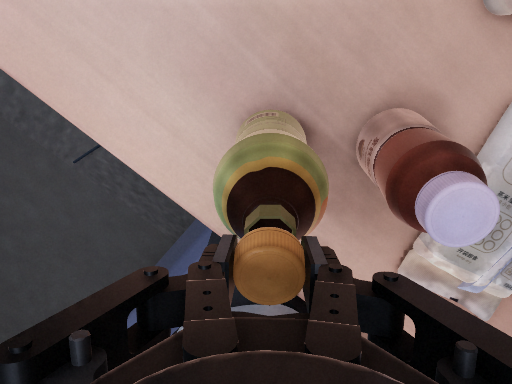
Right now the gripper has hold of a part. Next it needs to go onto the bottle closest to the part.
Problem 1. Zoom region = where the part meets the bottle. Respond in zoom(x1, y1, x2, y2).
zoom(210, 190, 310, 290)
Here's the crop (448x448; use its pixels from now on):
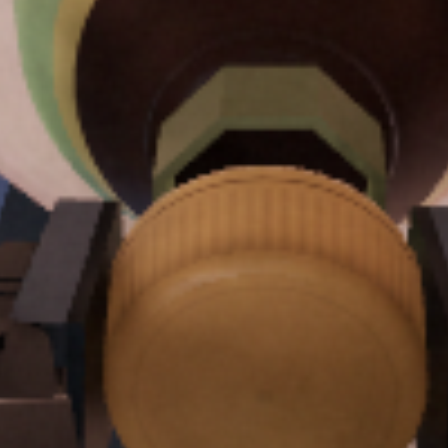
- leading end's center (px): (265, 295)
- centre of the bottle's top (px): (270, 222)
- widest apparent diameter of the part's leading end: 313 px
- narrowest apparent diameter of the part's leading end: 260 px
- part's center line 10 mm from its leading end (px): (264, 355)
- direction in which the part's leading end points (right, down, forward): [0.04, -0.43, 0.90]
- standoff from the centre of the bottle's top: 9.6 mm
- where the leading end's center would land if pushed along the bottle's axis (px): (266, 248)
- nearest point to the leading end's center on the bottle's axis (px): (269, 269)
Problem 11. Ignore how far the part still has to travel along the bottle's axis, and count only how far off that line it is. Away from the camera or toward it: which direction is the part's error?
Away from the camera.
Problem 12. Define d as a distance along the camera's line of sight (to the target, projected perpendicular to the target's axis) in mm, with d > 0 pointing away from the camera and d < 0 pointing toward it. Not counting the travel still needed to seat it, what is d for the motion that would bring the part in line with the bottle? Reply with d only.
-3.1
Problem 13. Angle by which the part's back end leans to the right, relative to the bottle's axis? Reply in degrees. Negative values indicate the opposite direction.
0.3
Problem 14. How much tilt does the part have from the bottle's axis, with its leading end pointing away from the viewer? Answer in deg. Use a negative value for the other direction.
-3.2
